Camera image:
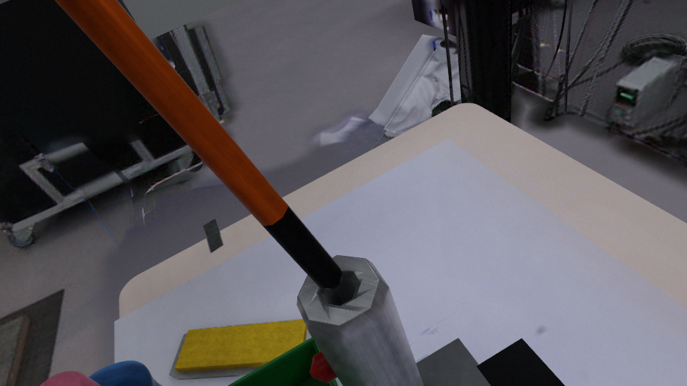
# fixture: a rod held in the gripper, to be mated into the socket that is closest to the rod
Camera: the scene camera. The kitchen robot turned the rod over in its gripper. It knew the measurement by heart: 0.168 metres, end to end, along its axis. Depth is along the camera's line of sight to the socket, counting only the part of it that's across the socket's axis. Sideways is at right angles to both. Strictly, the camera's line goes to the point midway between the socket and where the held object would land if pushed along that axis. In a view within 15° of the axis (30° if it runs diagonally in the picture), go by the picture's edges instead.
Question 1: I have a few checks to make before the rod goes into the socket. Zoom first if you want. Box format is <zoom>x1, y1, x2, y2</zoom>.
<zoom>260, 200, 380, 320</zoom>
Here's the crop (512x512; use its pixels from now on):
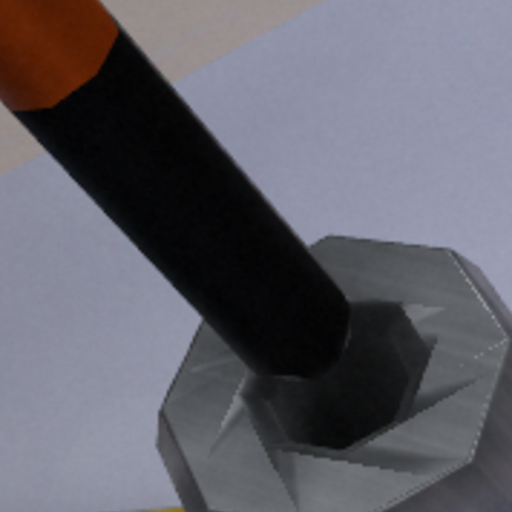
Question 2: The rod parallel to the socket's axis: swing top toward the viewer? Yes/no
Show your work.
Leading end at [318, 352]
20 mm back along its center line: [139, 149]
If it were straight, that would be at [213, 139]
The difference has a component of 30.8 px away from the viewer
At about 12.42 px/mm, that's 30.8 / 12.42 = 2.5 mm
Its top leans asin(2.5 / 20) = 7° that way, so its leading end points toward the viewer
Final answer: Yes
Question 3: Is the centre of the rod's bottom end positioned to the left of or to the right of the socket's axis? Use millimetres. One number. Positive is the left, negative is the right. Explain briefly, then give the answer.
Leading end at [318, 352], socket at [333, 373]
Gap along the axis ≈ 2.4 mm
Pushed straight in, it lands at [329, 374]
Its miss has a component of 3.9 px to the left
Scale that way ≈ 16.27 px/mm
Offset = 3.9 / 16.27 = 0.2 mm
Final answer: 0.2
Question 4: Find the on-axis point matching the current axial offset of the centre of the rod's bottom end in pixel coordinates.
[322, 350]
